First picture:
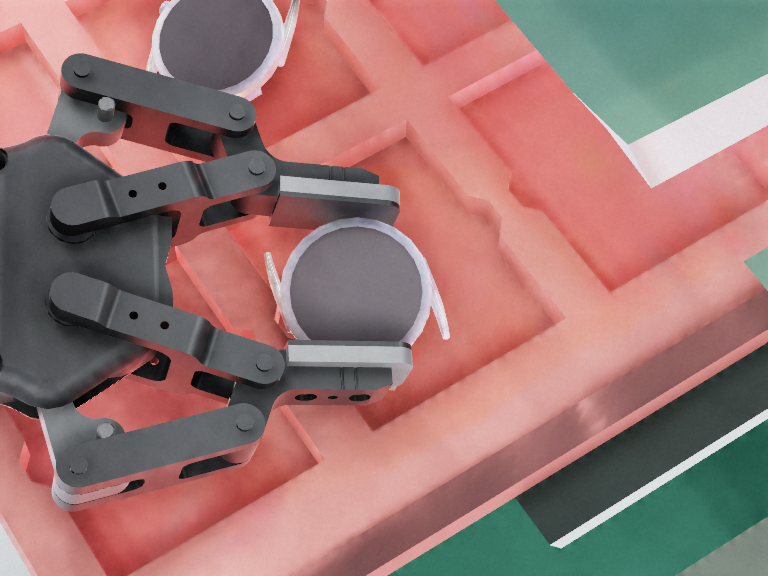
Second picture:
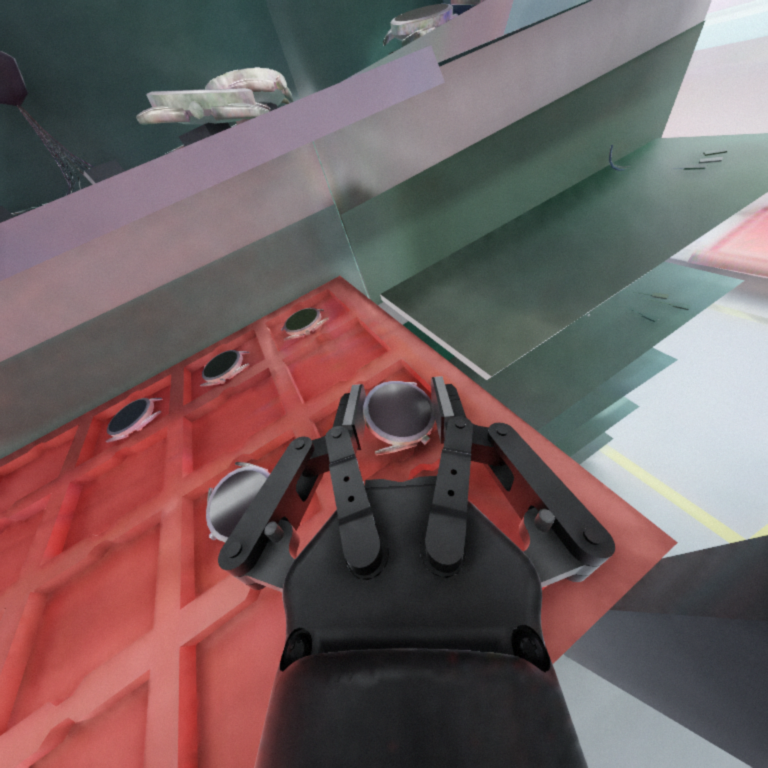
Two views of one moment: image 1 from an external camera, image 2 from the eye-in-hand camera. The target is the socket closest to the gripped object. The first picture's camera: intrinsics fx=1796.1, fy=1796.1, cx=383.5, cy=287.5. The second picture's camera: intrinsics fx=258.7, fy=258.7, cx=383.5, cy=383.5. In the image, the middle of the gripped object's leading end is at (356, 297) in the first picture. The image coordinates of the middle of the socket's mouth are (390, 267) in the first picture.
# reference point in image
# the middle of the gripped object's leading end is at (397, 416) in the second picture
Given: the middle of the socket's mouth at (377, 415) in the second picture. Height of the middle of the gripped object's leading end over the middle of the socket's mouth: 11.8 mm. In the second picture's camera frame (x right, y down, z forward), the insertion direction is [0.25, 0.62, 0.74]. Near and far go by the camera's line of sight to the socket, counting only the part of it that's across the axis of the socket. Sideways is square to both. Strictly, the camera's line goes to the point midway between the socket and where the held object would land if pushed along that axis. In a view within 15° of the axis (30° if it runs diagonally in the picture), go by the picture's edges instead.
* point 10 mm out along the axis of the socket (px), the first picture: (390, 251)
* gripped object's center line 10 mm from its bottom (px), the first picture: (356, 291)
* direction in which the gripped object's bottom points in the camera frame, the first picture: [0.00, 0.17, 0.99]
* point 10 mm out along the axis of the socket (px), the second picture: (373, 408)
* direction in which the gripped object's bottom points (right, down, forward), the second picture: [-0.10, 0.62, 0.78]
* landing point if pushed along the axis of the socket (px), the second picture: (401, 425)
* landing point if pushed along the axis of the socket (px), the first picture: (356, 315)

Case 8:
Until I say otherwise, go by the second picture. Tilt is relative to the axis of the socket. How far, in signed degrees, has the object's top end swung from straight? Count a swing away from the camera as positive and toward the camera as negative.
-9°

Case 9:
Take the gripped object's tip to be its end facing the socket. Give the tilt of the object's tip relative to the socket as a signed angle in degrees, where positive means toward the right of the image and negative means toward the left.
-19°

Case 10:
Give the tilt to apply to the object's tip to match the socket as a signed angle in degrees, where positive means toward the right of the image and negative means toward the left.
+19°

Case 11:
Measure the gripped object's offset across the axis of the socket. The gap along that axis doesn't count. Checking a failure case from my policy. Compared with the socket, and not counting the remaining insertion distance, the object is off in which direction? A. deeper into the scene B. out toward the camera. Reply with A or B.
B

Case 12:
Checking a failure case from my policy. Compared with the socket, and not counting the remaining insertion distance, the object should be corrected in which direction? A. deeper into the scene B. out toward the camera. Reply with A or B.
A

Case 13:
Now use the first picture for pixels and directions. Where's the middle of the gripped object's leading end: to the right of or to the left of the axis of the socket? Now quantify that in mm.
10.5 mm left

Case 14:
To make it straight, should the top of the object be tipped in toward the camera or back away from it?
It should be tipped 21 degrees back away from the camera.
